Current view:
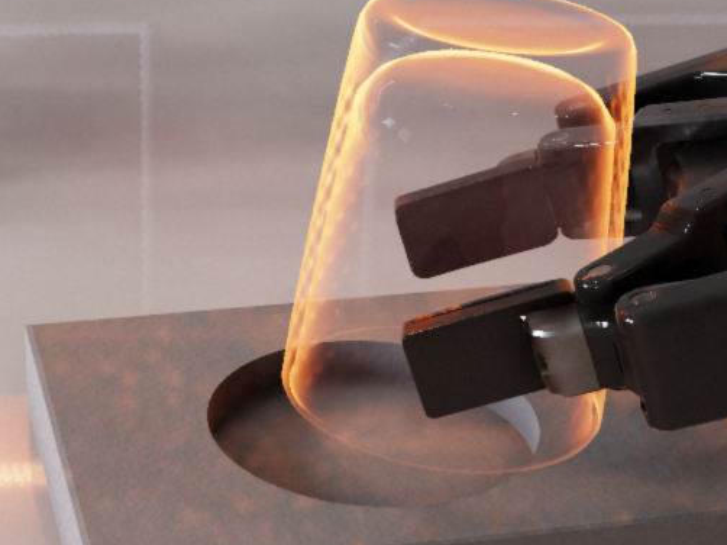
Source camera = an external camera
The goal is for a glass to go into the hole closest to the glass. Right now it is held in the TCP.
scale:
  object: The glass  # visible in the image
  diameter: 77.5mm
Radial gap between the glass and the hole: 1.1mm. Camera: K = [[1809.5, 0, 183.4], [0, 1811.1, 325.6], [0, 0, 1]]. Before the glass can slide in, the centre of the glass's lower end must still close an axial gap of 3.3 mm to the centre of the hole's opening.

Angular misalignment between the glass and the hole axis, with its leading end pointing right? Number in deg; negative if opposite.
-4
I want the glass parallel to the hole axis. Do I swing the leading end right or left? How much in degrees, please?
Right, 4 degrees
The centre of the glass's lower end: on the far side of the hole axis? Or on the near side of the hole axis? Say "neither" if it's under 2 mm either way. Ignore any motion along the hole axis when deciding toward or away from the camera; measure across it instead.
Far side
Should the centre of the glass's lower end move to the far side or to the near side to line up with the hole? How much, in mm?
Near side, 8.2 mm
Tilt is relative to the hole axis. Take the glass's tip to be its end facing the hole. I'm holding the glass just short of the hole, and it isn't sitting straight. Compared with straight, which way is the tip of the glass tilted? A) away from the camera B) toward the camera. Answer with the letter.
B
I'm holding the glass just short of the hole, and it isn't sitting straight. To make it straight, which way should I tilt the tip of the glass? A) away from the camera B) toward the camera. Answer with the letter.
A
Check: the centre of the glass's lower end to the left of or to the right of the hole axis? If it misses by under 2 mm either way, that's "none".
Right
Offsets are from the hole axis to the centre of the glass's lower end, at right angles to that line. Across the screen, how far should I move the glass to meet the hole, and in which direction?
15.9 mm to the left
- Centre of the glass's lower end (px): (439, 394)
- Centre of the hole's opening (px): (372, 417)
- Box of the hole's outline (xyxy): [207, 340, 538, 507]
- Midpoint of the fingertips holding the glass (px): (377, 307)
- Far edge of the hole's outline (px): (379, 341)
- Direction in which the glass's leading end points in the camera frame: [-0.08, 0.90, 0.43]
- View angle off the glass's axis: 63 degrees
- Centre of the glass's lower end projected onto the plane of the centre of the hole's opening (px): (439, 405)
